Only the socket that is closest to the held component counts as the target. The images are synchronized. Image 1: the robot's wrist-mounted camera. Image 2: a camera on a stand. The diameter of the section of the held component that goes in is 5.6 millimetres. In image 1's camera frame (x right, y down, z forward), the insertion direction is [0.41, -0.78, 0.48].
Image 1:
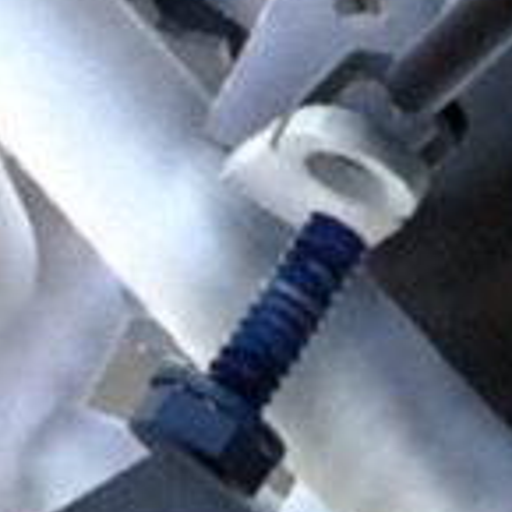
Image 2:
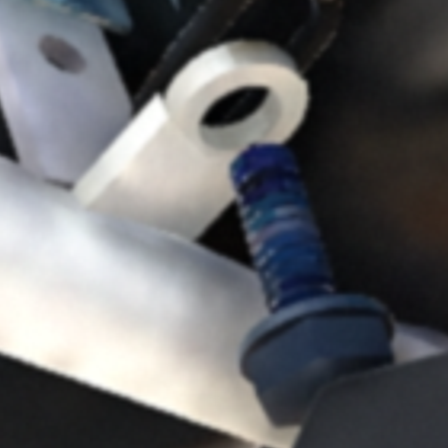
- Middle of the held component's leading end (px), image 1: [339, 233]
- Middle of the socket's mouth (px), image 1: [345, 178]
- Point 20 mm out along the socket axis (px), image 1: [236, 395]
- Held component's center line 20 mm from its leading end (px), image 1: [200, 443]
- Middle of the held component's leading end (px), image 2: [262, 166]
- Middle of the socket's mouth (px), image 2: [241, 118]
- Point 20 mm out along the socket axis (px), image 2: [337, 307]
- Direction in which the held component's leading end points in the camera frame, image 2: [-0.23, -0.83, 0.51]
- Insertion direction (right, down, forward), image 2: [-0.36, -0.79, 0.50]
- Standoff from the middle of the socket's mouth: 3.7 mm
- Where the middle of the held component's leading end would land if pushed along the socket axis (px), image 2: [246, 135]
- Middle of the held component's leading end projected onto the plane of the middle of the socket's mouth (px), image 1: [358, 194]
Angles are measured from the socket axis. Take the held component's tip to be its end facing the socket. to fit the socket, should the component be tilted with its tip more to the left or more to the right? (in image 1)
left
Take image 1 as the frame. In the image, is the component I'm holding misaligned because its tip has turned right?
Yes
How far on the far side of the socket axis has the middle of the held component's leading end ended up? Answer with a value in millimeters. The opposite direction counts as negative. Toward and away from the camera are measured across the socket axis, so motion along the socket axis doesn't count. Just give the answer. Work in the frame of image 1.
1.7
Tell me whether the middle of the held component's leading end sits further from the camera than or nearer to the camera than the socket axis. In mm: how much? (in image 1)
Further, 1.7 mm
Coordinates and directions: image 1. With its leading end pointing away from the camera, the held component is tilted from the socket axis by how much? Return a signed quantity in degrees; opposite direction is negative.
-5
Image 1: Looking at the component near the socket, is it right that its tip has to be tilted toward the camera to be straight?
No
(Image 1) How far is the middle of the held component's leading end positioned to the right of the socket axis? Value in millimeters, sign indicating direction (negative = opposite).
1.5
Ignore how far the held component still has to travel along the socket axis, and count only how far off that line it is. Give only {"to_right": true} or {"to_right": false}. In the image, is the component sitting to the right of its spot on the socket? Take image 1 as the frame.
{"to_right": true}
